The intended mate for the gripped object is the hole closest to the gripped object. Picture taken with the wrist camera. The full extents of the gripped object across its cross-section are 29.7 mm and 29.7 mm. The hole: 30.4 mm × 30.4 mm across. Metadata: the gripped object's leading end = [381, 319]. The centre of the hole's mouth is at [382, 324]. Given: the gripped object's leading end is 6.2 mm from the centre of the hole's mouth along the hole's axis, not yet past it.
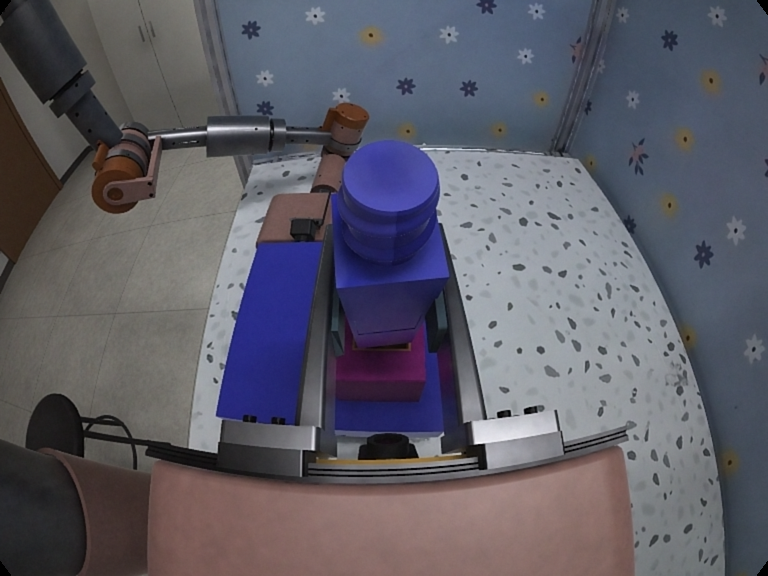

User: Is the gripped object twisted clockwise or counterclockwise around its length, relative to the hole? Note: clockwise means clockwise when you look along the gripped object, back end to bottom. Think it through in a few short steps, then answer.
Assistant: Across its bottom, its midline runs from [355, 322] to [407, 316]
Matched to the hole, that would run from [355, 319] to [408, 320]
So it's rolled about 8° counterclockwise
=> Counterclockwise

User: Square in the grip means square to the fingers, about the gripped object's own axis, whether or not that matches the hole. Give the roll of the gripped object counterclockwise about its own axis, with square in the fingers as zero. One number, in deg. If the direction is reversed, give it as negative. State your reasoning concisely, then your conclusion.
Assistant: Across its bottom, its midline runs from [355, 322] to [407, 316]
Square in the fingers, that would run from [355, 320] to [408, 319]
So it's rolled about 5° counterclockwise
=> 5

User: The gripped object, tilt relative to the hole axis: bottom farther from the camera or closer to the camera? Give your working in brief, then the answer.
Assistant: Bottom at [381, 319]
50 mm back along its center line: [383, 291]
If it were straight, that would be at [378, 265]
The difference has a component of 23.3 px closer to the camera
At about 1.92 px/mm, that's 23.3 / 1.92 = 12.1 mm
Its back end leans asin(12.1 / 50) = 14° that way, so its bottom points farther from the camera
=> Farther

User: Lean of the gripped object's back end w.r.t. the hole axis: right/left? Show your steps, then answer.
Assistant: Bottom at [381, 319]
50 mm back along its center line: [383, 291]
If it were straight, that would be at [378, 265]
The difference has a component of 3.3 px right
At about 2.35 px/mm, that's 3.3 / 2.35 = 1.4 mm
Its back end leans asin(1.4 / 50) = 2° that way, so its bottom points left
=> Right
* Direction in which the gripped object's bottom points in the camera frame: [-0.02, 0.33, 0.94]
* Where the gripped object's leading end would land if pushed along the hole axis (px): [382, 324]
